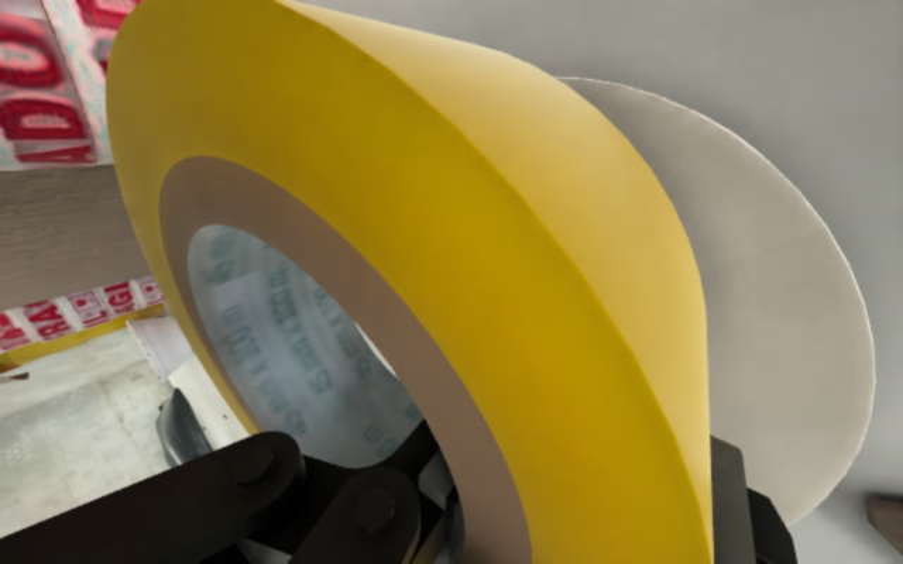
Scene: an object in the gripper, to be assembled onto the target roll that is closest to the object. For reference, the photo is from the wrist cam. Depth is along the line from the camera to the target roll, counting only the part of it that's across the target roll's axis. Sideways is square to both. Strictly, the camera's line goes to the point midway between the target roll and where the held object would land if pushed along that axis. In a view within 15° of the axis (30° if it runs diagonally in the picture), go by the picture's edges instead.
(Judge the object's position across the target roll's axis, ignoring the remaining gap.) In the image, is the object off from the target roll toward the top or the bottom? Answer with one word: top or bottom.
top
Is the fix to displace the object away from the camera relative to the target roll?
No
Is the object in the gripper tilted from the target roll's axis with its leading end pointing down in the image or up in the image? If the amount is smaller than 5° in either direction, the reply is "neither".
Up
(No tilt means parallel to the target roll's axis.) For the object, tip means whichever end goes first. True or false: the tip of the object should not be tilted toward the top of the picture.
True
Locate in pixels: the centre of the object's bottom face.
(426, 312)
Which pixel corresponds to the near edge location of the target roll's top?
(793, 178)
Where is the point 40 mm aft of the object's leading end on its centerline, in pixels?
(307, 406)
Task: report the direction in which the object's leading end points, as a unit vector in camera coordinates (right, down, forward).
[0.55, -0.41, 0.72]
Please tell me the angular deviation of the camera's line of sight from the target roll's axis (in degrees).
43°
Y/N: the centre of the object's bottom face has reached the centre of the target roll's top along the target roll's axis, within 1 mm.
No
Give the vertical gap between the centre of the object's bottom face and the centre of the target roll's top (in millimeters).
16 mm
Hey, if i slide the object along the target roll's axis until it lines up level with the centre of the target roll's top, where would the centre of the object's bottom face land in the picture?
(458, 294)
